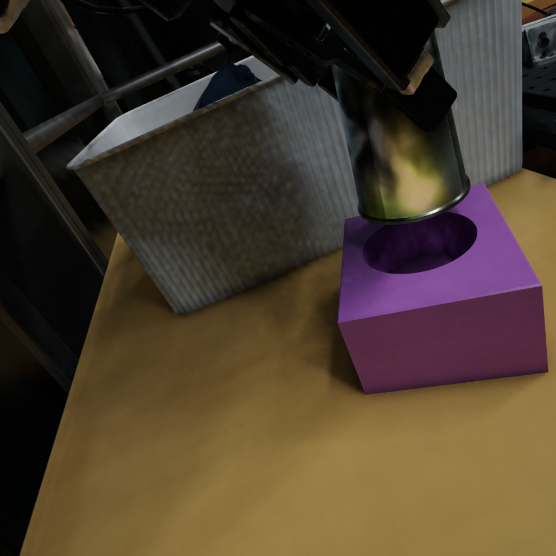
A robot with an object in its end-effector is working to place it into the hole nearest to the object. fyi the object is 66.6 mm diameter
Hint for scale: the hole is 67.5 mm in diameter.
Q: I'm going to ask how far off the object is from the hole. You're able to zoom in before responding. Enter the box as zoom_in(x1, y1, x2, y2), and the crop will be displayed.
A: zoom_in(316, 90, 556, 330)
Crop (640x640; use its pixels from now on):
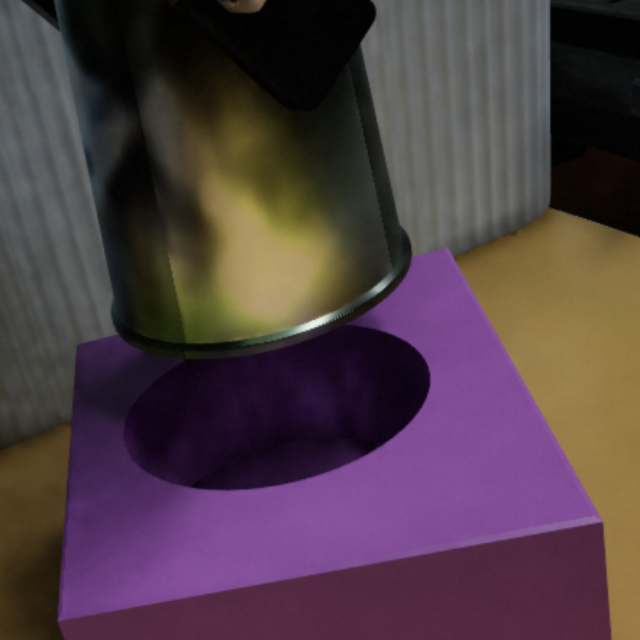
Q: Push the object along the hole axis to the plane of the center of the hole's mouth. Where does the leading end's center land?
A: [273, 360]
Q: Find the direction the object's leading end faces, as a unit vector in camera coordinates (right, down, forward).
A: [0.34, 0.79, 0.51]
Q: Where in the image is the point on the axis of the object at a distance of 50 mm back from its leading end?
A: [210, 69]
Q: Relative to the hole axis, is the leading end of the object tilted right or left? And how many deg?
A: left, 1°
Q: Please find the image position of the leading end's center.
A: [255, 281]
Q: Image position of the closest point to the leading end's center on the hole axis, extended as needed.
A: [249, 318]
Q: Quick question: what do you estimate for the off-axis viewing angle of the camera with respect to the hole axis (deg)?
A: 59°
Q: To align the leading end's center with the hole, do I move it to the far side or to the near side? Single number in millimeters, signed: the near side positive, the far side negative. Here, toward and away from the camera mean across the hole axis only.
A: 17.7
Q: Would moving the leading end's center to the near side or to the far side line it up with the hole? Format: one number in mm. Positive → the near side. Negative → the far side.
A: 17.7
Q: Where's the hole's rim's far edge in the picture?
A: [253, 333]
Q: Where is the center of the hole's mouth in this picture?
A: [268, 400]
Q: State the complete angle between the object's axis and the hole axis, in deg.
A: 1°
